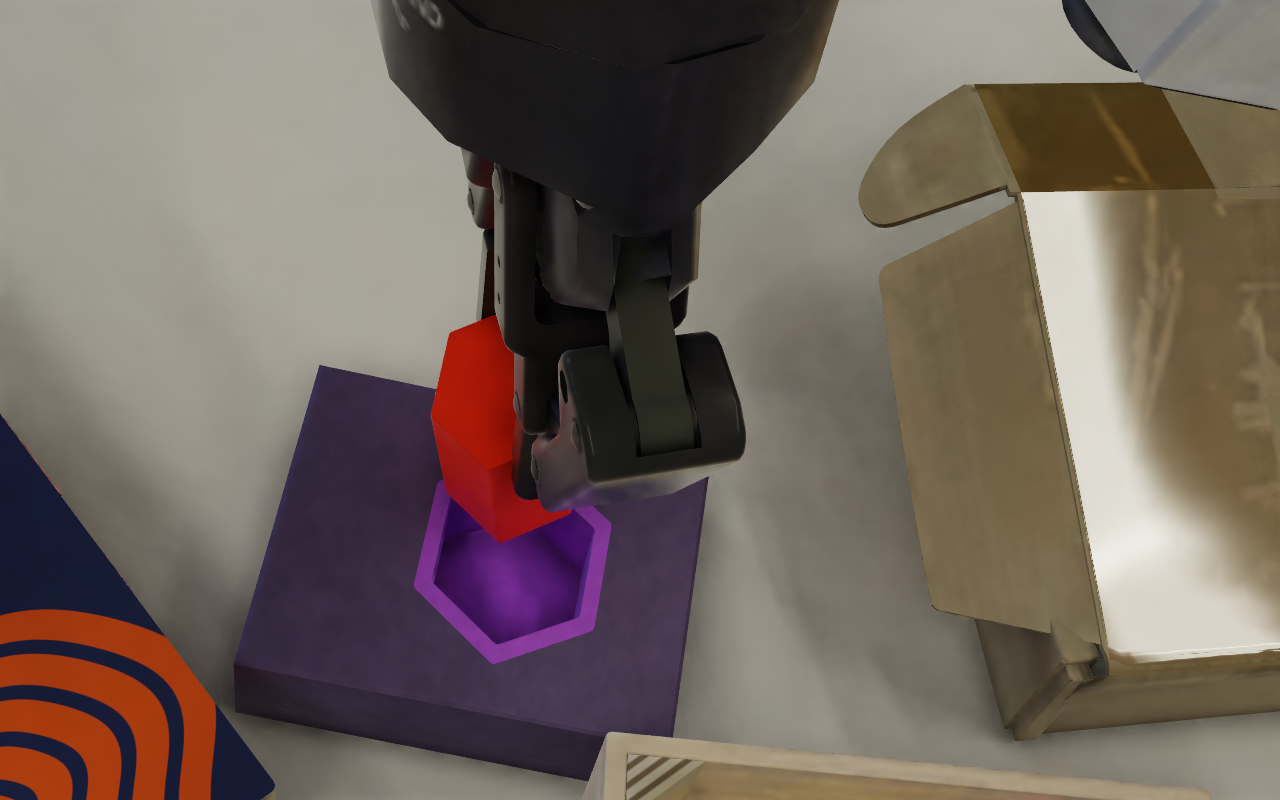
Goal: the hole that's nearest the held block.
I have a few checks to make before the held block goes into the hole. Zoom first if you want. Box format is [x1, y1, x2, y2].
[260, 300, 750, 790]
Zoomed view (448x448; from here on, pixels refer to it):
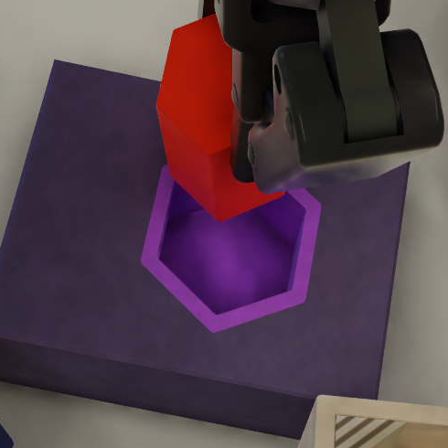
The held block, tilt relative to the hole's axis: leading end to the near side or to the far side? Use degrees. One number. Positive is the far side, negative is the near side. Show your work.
Leading end at [234, 150]
30 mm back along its center line: [227, 95]
If it were straight, that would be at [247, 87]
The difference has a component of 11.0 px to the near side
At about 3.42 px/mm, that's 11.0 / 3.42 = 3.2 mm
Its back end leans asin(3.2 / 30) = 6° that way, so its leading end points to the far side
So: 6
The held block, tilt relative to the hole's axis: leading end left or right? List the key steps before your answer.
Leading end at [234, 150]
30 mm back along its center line: [227, 95]
If it were straight, that would be at [247, 87]
The difference has a component of 17.6 px left
At about 4.1 px/mm, that's 17.6 / 4.1 = 4.3 mm
Its back end leans asin(4.3 / 30) = 8° that way, so its leading end points right
So: right
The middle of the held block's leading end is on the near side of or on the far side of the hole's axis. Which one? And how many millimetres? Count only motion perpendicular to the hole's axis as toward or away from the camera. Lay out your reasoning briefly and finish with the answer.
Leading end at [234, 150], hole at [232, 232]
Gap along the axis ≈ 10.4 mm
Pushed straight in, it lands at [229, 170]
Its miss has a component of 60.5 px to the far side
Scale that way ≈ 3.34 px/mm
Offset = 60.5 / 3.34 = 18.1 mm
So: 18.1 mm to the far side
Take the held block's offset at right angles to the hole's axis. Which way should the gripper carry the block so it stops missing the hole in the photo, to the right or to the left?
It should carry it to the right.
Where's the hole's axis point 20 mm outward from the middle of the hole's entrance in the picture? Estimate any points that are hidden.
[241, 195]
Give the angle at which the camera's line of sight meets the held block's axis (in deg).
26
